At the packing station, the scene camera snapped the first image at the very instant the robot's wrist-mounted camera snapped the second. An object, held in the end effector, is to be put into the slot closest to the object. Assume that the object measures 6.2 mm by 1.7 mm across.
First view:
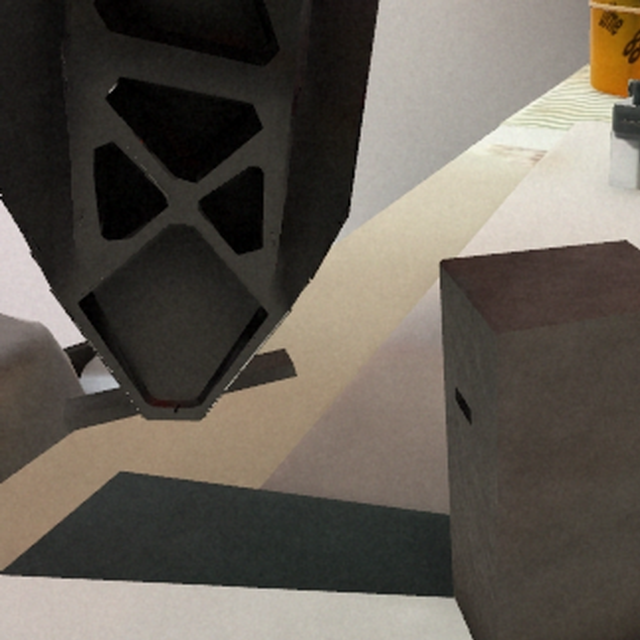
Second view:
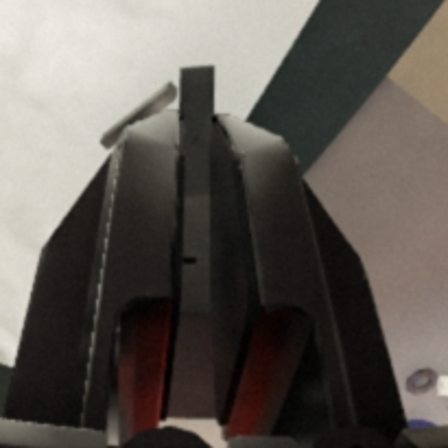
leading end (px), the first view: [292, 361]
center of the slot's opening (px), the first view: [462, 404]
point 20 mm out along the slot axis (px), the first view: [308, 435]
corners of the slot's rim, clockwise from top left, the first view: [455, 384], [470, 409], [471, 425], [455, 400]
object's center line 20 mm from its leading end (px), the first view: [102, 407]
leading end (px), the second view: [195, 194]
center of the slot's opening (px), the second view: [179, 260]
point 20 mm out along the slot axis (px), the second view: [181, 174]
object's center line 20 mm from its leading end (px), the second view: [195, 86]
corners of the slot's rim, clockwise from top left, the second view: [162, 256], [196, 257], [196, 264], [161, 263]
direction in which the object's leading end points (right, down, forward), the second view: [0.01, 0.98, 0.21]
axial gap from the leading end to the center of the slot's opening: 20.5 mm
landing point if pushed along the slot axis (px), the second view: [192, 286]
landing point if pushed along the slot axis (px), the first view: [455, 336]
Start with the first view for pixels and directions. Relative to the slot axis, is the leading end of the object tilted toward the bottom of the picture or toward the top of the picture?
up
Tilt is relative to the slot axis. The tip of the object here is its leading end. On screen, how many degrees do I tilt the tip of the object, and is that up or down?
5.3°, down
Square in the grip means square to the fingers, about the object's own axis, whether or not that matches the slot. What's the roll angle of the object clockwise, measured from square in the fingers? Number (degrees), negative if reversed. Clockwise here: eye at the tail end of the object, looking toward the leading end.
-5.6
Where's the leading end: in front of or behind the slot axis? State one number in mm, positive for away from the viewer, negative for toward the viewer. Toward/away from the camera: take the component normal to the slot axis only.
-2.5
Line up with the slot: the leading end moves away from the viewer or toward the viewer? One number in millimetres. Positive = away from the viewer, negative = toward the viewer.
2.5
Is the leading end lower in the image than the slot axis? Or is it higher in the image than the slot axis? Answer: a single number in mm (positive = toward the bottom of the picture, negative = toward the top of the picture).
-9.5
